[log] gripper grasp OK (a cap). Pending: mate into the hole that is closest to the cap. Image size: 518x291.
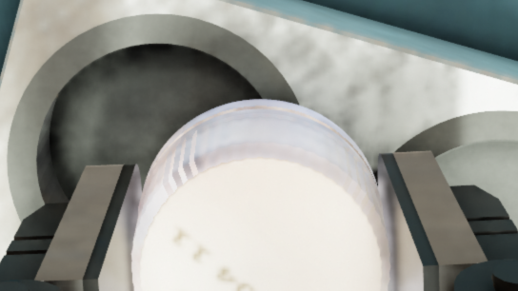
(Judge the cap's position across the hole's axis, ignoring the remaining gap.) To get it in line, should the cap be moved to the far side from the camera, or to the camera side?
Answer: To the camera side, 5.7 mm.
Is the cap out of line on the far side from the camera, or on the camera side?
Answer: On the far side from the camera, 5.7 mm.
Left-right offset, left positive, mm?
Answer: -14.4 mm
